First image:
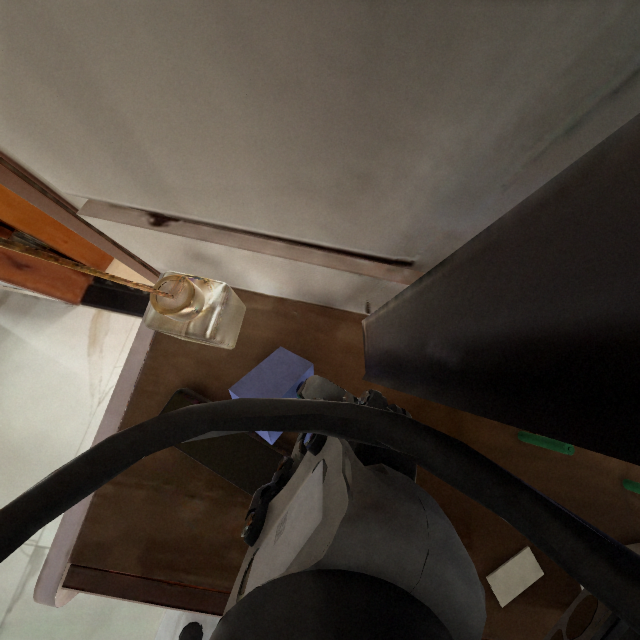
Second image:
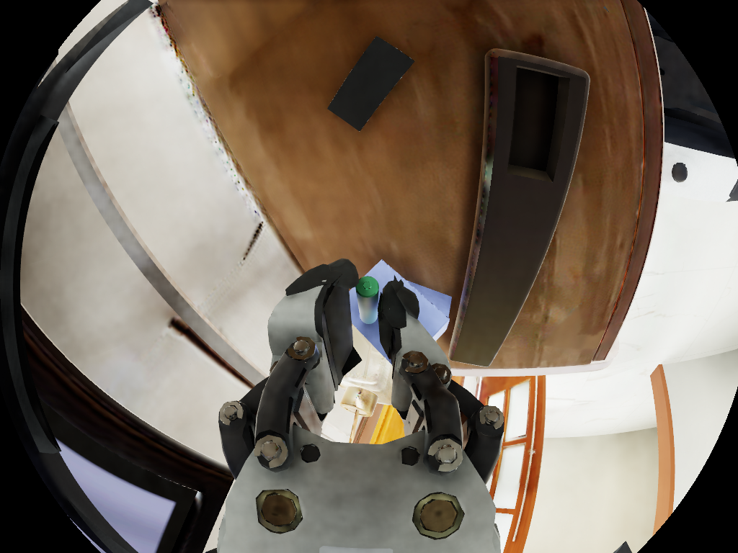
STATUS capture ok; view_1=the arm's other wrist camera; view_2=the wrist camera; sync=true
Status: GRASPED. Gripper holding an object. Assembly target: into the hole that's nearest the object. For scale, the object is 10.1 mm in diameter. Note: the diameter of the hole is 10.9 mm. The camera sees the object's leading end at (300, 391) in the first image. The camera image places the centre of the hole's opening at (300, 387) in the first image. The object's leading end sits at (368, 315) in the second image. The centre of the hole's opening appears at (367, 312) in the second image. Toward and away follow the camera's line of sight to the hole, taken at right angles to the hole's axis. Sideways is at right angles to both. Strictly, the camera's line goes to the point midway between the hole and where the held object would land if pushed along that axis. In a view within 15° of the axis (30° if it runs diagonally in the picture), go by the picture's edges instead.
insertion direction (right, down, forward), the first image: [-0.82, -0.33, 0.47]
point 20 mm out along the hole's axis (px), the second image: (358, 303)
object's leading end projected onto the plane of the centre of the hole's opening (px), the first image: (297, 389)
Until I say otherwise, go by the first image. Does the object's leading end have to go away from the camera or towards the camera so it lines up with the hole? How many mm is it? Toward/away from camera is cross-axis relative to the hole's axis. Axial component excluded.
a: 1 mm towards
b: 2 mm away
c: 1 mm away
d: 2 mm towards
b
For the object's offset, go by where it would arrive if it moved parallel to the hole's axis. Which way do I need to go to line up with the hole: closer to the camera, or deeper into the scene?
Deeper into the scene.
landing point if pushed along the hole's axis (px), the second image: (369, 316)
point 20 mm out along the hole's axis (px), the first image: (320, 399)
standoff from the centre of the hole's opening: 3 mm
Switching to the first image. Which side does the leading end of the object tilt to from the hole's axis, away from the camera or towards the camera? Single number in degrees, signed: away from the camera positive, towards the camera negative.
-7
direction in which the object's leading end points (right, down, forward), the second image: [0.02, 0.43, 0.90]
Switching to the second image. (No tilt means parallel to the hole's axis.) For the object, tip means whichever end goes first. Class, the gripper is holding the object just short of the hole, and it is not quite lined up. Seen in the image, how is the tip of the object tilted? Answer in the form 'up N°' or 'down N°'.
down 4°
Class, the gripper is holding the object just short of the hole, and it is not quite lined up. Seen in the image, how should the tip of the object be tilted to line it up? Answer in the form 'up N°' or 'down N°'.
up 4°
